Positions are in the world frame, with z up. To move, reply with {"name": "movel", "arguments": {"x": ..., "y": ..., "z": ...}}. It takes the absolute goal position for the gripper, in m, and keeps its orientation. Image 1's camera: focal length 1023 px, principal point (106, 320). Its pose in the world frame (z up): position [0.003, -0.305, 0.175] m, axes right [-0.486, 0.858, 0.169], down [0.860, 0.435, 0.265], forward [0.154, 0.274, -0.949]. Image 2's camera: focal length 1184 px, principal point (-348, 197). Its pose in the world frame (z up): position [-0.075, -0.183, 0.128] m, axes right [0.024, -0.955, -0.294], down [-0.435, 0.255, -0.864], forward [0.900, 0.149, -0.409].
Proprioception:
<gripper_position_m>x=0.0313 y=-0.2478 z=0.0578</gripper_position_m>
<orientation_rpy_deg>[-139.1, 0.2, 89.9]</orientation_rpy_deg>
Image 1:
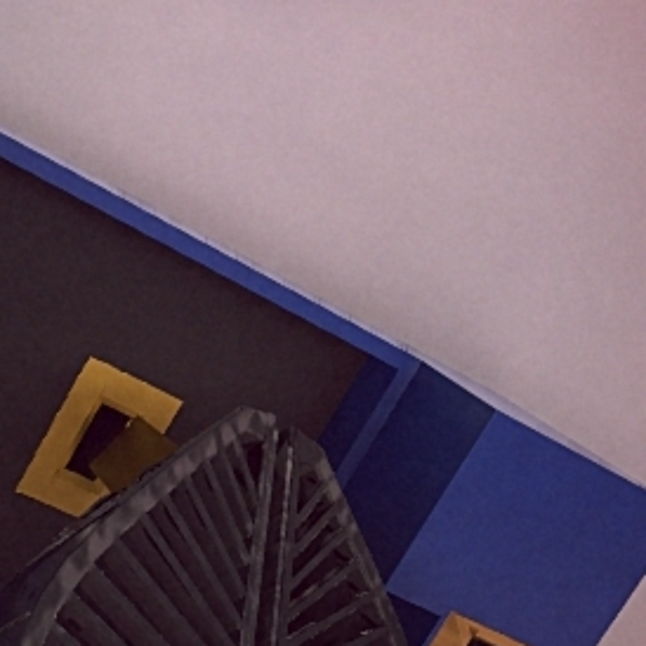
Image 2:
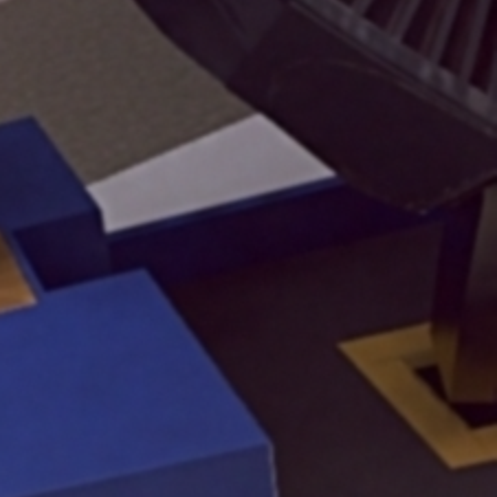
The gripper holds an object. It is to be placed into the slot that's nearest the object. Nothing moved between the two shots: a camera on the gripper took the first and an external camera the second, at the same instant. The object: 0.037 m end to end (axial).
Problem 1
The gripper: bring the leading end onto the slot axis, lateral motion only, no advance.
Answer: {"name": "movel", "arguments": {"x": 0.0338, "y": -0.2497, "z": 0.0578}}
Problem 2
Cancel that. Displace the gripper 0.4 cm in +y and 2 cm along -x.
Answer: {"name": "movel", "arguments": {"x": 0.0113, "y": -0.2438, "z": 0.0578}}
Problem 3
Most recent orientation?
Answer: [-139.1, 0.2, 89.9]
